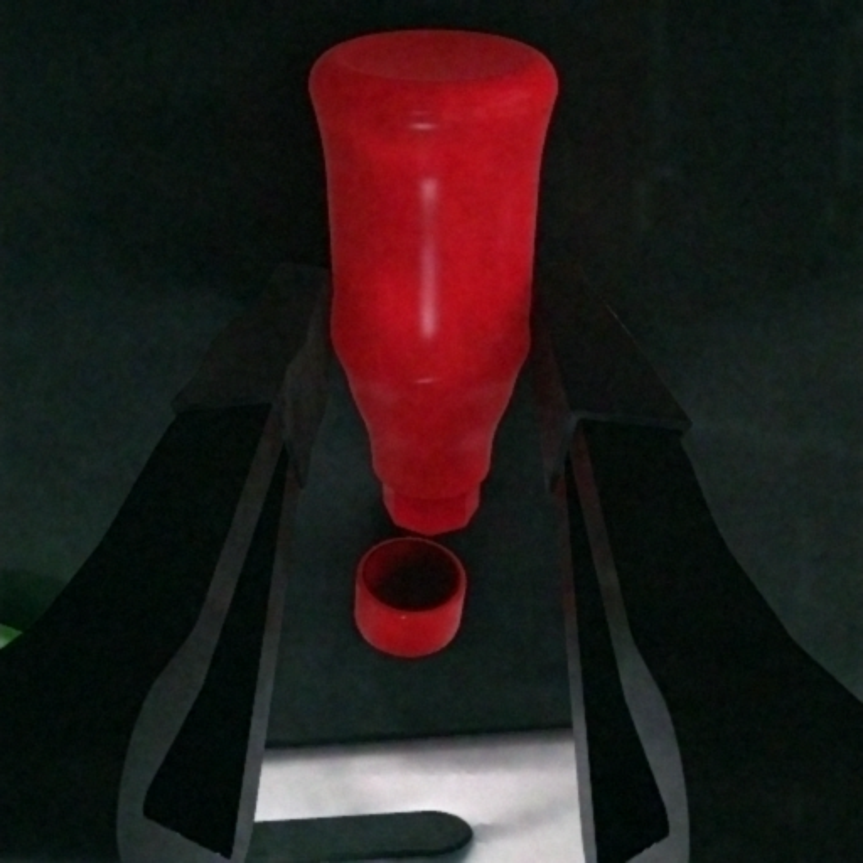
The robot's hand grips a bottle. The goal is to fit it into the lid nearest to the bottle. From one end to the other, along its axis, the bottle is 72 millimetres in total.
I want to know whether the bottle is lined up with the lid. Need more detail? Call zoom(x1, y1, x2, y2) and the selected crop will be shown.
zoom(230, 210, 730, 710)
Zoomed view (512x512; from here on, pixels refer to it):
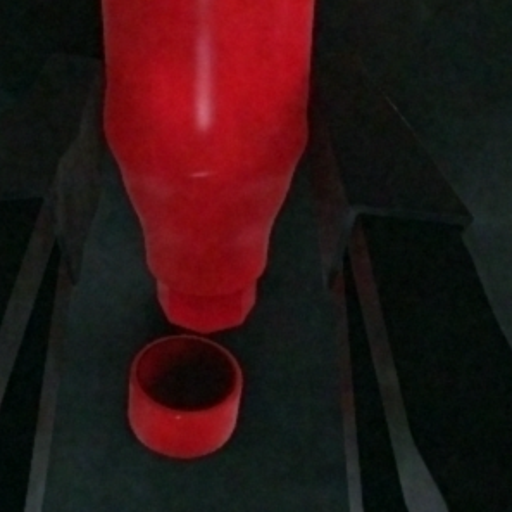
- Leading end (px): (206, 300)
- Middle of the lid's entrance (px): (186, 372)
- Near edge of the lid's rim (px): (182, 409)
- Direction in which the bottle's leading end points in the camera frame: [0.00, 0.81, 0.59]
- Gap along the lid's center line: 21 mm
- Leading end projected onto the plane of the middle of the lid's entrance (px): (195, 390)
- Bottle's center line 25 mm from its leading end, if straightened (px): (221, 173)
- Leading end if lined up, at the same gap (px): (196, 283)
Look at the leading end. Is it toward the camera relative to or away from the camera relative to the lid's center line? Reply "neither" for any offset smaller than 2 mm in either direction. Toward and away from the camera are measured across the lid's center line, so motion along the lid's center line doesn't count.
Toward
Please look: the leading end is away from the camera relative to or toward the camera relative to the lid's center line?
Toward
